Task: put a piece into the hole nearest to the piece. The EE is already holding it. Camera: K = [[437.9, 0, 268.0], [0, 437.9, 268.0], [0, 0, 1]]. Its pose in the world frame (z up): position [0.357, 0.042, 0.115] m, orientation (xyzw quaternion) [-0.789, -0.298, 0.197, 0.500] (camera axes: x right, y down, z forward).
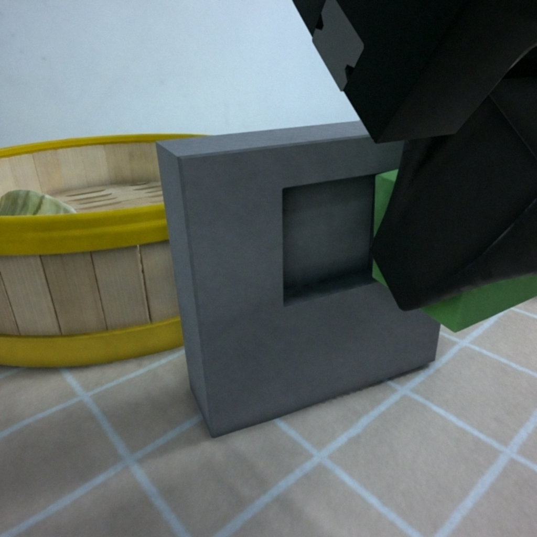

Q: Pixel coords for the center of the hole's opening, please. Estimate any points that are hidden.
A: (338, 239)

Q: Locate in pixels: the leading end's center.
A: (417, 214)

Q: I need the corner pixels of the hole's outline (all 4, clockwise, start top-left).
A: (280, 188), (395, 170), (385, 280), (283, 307)

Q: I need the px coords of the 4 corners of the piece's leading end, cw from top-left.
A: (373, 174), (466, 149), (454, 246), (371, 277)

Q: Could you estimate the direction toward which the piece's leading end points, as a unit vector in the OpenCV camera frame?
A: [-0.43, -0.41, 0.80]

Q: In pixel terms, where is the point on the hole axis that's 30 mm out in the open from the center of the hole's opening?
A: (402, 277)

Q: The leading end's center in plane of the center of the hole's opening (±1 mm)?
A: No

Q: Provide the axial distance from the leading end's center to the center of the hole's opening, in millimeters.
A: 8.2 mm

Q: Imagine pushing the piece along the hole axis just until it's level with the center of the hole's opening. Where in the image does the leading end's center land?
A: (400, 207)

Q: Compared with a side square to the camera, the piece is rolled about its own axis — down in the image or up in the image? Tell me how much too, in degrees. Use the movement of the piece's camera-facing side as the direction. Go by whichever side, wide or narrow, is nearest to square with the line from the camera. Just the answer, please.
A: Down, 32°

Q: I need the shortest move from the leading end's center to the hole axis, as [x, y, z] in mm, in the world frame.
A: [-9.3, -21.2, -7.1]

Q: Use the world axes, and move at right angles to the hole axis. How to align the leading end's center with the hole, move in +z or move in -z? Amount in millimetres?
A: -z, 7.1 mm

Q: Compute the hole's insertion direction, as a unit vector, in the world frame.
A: [-0.92, 0.40, 0.00]

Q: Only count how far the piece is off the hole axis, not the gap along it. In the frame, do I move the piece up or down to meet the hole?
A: down

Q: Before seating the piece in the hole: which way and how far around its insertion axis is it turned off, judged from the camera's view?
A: counterclockwise 5°

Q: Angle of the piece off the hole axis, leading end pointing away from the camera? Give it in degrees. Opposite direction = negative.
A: -2

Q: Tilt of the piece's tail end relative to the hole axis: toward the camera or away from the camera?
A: Away

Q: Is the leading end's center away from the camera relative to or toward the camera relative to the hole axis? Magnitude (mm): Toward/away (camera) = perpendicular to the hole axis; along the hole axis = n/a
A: Away, 16.9 mm
